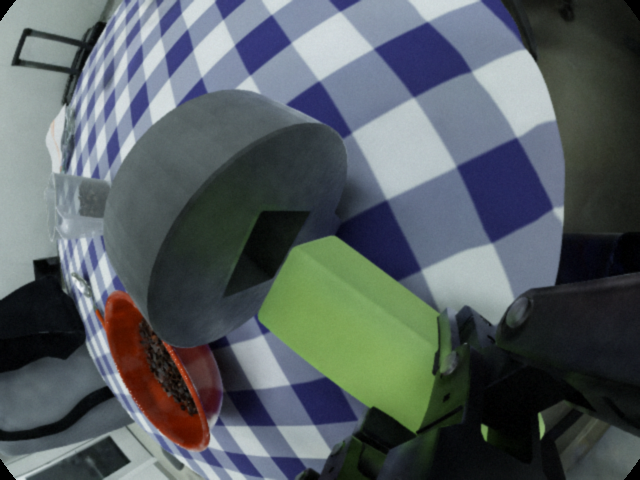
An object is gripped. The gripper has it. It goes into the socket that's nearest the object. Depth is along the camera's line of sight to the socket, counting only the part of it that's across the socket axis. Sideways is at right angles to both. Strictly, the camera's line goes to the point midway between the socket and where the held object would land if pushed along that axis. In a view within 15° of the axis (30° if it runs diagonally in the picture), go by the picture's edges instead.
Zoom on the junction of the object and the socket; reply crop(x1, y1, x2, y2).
crop(170, 130, 520, 480)
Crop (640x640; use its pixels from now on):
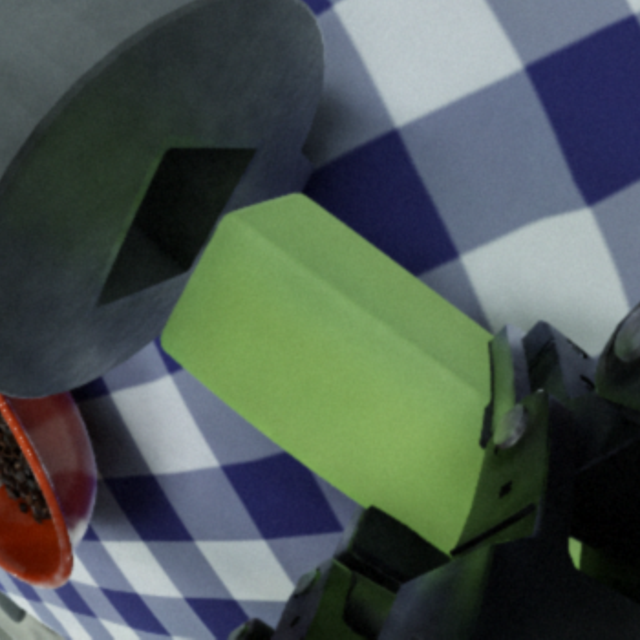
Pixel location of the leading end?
[226, 258]
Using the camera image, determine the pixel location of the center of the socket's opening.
[179, 223]
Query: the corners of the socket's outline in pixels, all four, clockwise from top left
[167, 148], [259, 146], [188, 271], [91, 311]
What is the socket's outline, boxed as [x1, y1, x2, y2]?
[91, 146, 259, 311]
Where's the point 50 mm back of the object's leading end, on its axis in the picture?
[431, 414]
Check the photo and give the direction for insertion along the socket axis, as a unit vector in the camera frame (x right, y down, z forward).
[-0.77, -0.58, 0.27]
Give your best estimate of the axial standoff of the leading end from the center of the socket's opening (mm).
10 mm
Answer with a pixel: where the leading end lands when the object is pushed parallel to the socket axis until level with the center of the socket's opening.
[188, 228]
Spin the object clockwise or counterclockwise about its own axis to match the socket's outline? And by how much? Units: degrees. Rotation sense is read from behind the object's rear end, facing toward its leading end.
Clockwise, 2°
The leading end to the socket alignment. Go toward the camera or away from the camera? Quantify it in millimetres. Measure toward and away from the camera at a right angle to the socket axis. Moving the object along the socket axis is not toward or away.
Toward, 5 mm
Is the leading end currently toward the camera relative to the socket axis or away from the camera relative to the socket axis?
Away
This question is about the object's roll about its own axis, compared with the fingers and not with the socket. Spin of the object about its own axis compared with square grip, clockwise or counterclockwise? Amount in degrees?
Counterclockwise, 1°
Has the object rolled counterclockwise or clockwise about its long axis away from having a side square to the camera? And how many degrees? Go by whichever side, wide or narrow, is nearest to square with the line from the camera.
Counterclockwise, 30°
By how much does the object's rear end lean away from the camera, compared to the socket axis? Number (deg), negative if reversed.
1
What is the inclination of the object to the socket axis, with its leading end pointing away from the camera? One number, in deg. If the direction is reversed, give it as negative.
-1
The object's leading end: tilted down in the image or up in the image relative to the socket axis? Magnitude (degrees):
0°
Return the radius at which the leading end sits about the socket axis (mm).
5 mm
